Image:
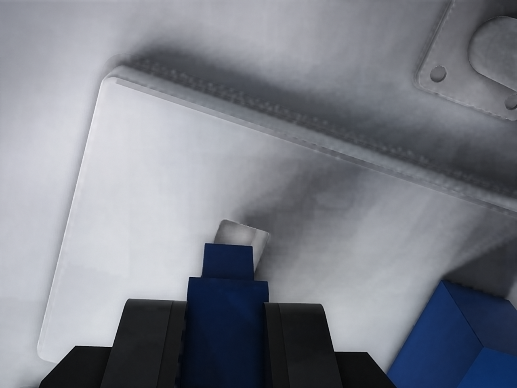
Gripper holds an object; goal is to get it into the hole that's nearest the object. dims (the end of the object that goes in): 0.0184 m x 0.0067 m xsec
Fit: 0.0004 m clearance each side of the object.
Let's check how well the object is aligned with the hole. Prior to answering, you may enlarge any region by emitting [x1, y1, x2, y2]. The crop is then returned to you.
[50, 98, 340, 388]
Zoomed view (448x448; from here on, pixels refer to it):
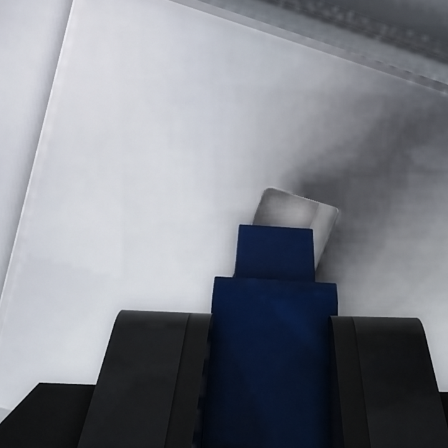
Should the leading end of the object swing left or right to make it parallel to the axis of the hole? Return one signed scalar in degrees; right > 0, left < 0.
0
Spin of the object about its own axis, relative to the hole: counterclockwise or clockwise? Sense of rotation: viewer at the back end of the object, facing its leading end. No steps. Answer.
counterclockwise
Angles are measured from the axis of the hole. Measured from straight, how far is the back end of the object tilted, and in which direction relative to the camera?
5°, away from the camera
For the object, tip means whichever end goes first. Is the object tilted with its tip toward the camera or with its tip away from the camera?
It's tilted 5° with its tip toward the camera.
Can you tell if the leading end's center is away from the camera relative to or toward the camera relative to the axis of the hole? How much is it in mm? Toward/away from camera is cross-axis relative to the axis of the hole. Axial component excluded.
0 mm
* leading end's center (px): (268,306)
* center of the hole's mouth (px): (270,280)
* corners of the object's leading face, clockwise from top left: (238,224), (313,228), (295,379), (229,376)
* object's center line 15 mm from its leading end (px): (265,428)
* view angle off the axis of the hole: 33°
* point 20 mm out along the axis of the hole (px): (264,422)
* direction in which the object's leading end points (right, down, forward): [-0.04, -0.49, 0.87]
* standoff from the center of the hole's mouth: 4 mm
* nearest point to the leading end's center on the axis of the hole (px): (269,303)
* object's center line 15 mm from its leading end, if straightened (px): (264,415)
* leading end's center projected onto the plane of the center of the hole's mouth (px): (269,283)
